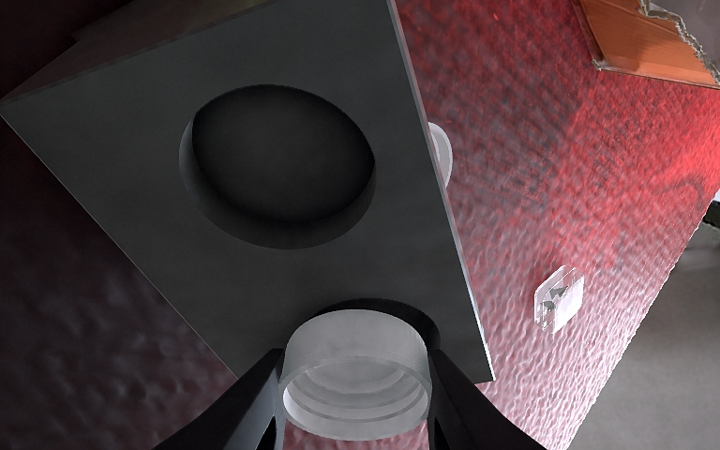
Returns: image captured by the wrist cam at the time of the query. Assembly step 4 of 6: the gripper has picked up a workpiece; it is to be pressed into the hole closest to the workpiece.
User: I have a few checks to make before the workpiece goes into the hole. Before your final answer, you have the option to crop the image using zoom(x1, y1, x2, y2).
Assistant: zoom(240, 160, 530, 450)
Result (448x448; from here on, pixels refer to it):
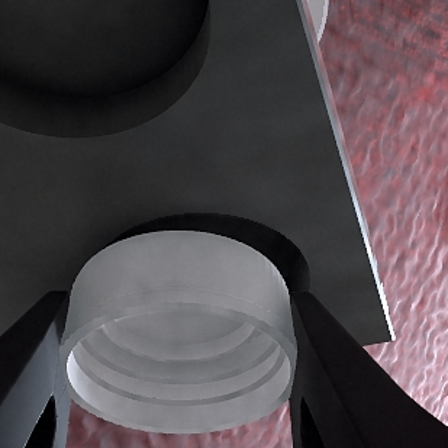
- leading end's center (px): (180, 294)
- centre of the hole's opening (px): (200, 286)
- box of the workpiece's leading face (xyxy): [73, 224, 286, 352]
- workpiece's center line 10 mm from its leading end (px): (179, 352)
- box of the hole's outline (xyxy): [90, 213, 310, 346]
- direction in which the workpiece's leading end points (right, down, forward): [0.01, -0.64, 0.77]
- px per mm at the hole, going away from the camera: 3.8
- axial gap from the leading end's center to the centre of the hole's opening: 1.7 mm
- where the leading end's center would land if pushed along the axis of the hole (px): (180, 285)
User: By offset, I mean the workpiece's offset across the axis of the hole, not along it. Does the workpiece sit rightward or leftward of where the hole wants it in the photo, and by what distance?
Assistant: Leftward, 3.1 mm
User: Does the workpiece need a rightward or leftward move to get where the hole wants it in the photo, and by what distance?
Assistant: Rightward, 3.1 mm
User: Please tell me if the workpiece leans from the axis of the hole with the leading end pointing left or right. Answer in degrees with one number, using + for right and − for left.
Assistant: 0
